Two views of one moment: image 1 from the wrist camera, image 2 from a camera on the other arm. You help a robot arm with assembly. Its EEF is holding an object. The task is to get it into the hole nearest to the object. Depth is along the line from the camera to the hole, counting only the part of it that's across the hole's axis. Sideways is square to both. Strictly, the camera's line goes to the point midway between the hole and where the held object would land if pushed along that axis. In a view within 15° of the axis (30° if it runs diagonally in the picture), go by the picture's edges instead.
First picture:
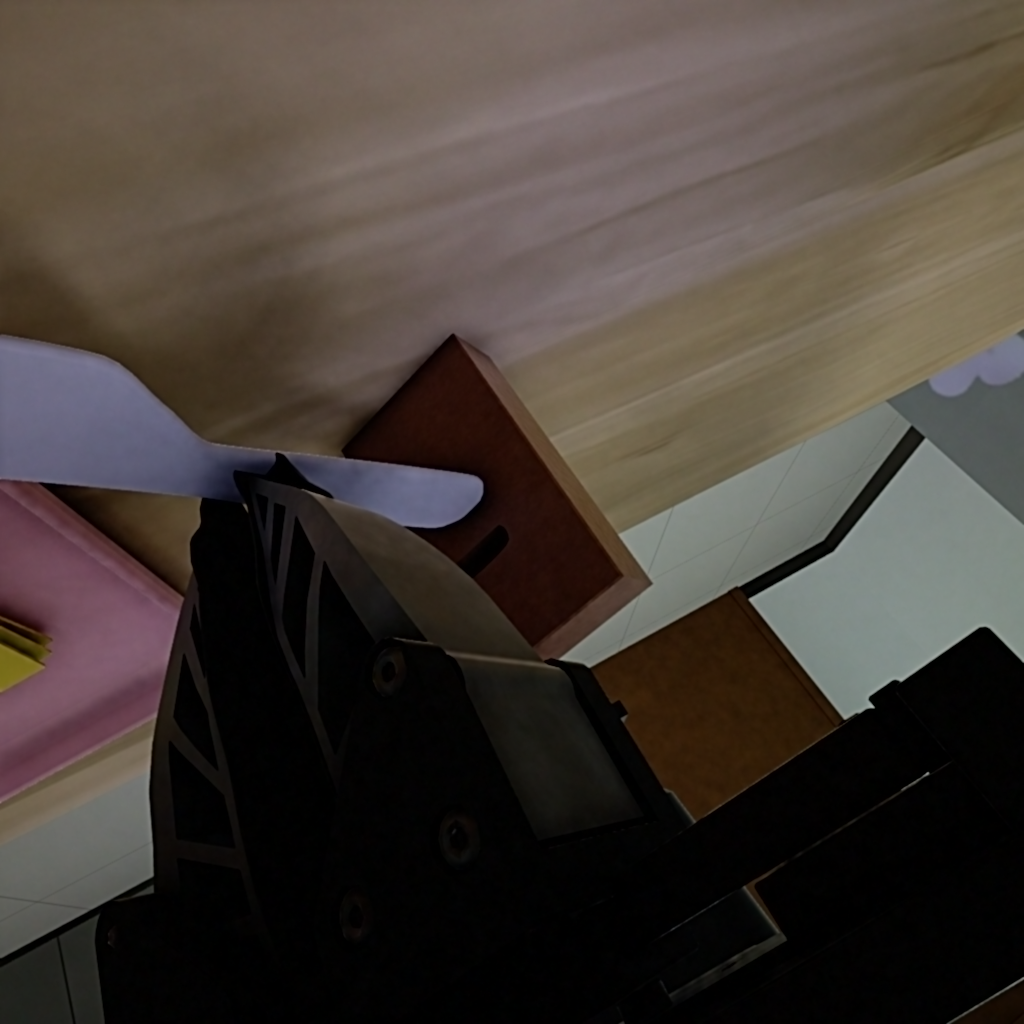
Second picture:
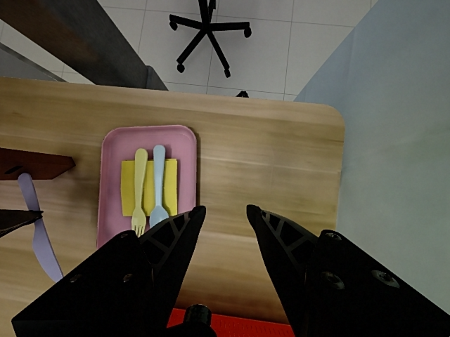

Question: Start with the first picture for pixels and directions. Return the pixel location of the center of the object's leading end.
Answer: [470, 506]

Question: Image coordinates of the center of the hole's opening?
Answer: [476, 559]

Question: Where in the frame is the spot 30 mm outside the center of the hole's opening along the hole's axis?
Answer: [405, 544]

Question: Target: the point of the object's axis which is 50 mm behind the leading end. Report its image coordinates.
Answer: [345, 486]

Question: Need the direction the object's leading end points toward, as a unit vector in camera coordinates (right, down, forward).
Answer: [0.48, 0.08, 0.87]

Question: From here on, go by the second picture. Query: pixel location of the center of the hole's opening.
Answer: [13, 169]

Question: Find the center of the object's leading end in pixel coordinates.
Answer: [22, 173]

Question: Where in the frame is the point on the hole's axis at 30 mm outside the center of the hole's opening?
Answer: [21, 187]

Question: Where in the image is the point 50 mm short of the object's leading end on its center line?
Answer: [31, 202]

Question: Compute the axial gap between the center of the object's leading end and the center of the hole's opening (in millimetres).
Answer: 2.3 mm

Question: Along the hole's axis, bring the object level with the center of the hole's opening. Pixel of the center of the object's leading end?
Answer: [22, 172]

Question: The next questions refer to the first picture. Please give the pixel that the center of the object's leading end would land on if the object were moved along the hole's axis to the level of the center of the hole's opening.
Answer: [474, 508]

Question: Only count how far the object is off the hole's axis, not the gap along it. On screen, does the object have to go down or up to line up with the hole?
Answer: Down

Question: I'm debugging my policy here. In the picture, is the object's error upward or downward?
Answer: Upward

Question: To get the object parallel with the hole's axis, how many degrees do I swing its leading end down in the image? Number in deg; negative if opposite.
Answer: +5

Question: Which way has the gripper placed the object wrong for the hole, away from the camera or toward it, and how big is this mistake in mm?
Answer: Away from the camera, 5.0 mm.

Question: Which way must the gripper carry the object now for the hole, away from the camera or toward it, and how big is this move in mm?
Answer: Toward the camera, 5.0 mm.

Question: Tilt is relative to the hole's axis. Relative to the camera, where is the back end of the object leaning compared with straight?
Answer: Toward the camera

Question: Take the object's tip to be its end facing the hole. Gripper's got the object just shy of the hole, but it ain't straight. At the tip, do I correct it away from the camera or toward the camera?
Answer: Toward

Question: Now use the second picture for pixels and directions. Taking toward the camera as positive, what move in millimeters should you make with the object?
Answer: 13.2 mm

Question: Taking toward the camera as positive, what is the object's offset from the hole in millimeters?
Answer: -13.2 mm
